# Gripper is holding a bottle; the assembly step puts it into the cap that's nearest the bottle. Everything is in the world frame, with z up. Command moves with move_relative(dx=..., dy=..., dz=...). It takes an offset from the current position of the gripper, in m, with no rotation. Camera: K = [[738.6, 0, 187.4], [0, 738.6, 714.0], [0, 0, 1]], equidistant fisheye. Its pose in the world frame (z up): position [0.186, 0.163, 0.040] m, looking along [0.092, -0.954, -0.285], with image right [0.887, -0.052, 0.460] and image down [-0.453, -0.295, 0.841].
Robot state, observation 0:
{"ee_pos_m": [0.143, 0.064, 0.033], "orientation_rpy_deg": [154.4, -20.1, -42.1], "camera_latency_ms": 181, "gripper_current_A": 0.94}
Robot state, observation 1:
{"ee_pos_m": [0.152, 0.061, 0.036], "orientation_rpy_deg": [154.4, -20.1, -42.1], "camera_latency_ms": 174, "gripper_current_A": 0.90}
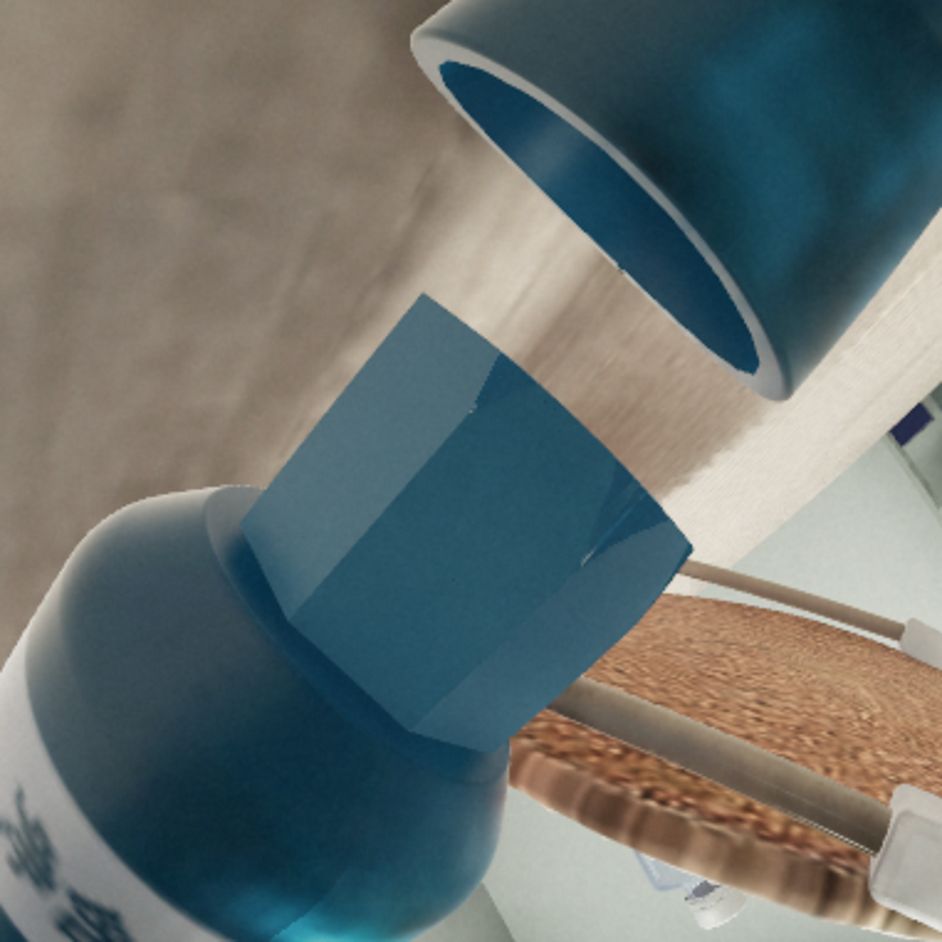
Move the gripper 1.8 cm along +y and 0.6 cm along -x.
move_relative(dx=-0.006, dy=0.018, dz=0.000)

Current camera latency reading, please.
174 ms

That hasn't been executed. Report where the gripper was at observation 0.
[0.143, 0.064, 0.033]

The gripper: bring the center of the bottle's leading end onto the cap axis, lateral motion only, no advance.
move_relative(dx=-0.003, dy=0.003, dz=-0.006)
